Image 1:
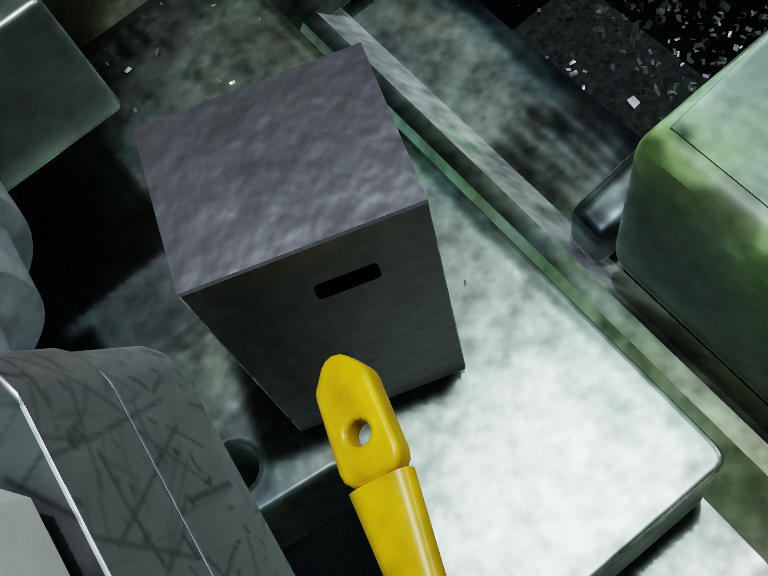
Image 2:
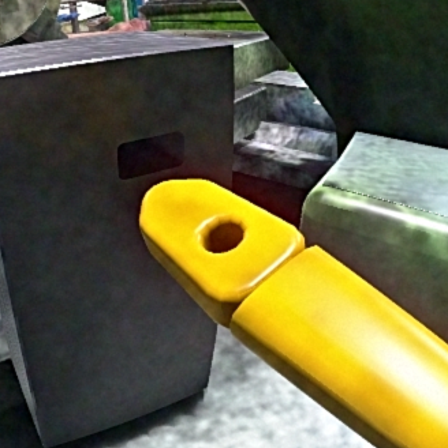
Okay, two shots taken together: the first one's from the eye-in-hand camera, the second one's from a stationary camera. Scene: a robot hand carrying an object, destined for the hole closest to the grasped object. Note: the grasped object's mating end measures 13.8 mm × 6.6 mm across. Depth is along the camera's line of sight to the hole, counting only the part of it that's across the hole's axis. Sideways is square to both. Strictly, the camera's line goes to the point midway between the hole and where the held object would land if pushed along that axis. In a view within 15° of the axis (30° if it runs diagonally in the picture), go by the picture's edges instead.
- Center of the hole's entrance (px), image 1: [347, 281]
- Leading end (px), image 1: [337, 358]
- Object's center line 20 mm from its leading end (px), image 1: [369, 447]
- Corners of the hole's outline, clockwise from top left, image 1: [311, 286], [377, 261], [382, 276], [319, 300]
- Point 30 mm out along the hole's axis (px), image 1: [394, 409]
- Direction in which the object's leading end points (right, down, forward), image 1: [-0.34, -0.84, 0.42]
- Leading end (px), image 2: [157, 200]
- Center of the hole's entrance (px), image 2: [152, 155]
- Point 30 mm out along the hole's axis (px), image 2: [257, 221]
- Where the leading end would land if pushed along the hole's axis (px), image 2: [117, 168]
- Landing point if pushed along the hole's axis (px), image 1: [316, 295]

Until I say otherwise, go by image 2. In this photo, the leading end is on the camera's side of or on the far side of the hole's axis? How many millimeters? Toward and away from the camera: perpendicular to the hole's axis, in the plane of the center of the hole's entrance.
4.8 mm to the camera's side

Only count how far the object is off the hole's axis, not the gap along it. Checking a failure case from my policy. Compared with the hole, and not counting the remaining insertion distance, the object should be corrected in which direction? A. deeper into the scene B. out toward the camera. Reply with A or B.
A

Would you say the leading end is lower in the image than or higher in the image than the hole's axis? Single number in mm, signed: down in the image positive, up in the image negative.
5.7

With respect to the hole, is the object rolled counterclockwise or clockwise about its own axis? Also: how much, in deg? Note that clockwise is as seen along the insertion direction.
19° counterclockwise

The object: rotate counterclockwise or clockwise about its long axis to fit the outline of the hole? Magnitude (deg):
19° clockwise

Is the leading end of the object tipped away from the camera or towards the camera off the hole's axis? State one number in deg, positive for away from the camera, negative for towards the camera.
-1

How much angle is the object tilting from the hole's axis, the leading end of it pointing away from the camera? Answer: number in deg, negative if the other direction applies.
-1

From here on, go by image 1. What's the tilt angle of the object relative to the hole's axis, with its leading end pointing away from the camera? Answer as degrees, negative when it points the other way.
0

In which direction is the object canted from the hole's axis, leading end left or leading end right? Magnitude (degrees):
1° left

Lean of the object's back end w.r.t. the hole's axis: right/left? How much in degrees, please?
1° right
